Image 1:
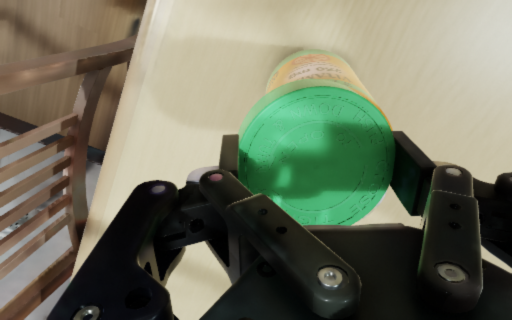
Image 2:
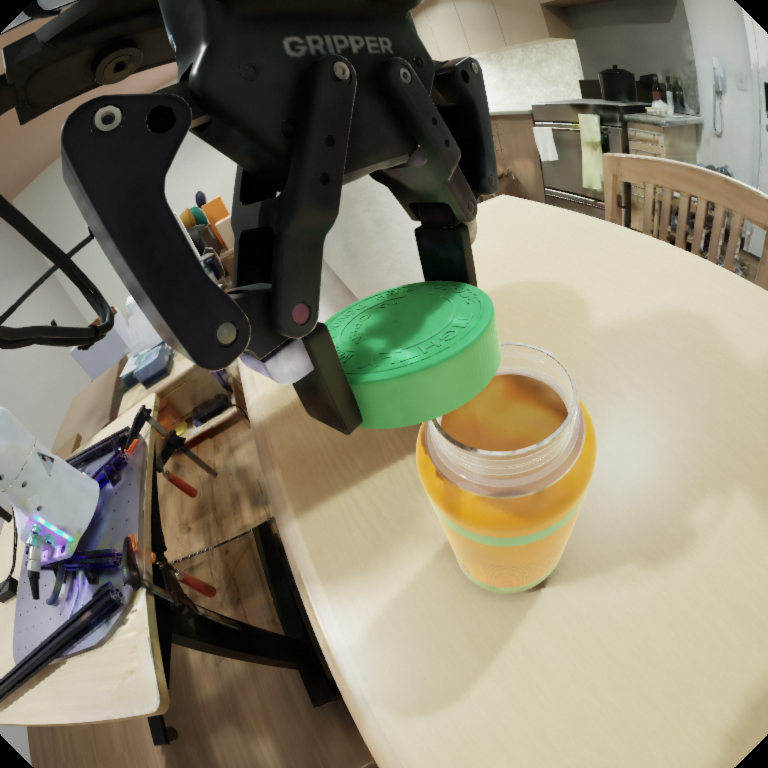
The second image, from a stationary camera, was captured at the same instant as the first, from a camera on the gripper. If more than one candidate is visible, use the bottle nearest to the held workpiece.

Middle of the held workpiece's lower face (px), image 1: x=308, y=153
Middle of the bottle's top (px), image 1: x=333, y=184
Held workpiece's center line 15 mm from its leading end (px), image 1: x=315, y=165
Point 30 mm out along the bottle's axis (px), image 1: x=341, y=215
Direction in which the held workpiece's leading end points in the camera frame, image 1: [-0.05, -0.37, 0.93]
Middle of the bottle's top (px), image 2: x=502, y=390
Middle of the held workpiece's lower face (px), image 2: x=407, y=362
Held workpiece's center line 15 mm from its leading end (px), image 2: x=396, y=328
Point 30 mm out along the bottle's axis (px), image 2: x=495, y=331
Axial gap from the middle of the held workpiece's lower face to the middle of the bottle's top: 21 mm
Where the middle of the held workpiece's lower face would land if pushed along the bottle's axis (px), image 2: x=420, y=399
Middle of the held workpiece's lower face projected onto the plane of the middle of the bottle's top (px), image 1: x=305, y=136
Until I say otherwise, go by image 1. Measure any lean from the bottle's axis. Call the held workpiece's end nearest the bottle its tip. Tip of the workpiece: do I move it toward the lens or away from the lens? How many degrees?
Toward the lens, 3°
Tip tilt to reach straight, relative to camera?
3° toward the camera.
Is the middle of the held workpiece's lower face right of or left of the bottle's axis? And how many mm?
Left, 9 mm
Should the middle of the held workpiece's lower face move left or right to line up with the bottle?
Right
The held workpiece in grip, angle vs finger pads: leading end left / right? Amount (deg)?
Left, 1 degree
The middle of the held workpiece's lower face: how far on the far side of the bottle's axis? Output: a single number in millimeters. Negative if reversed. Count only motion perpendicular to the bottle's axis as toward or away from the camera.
-33
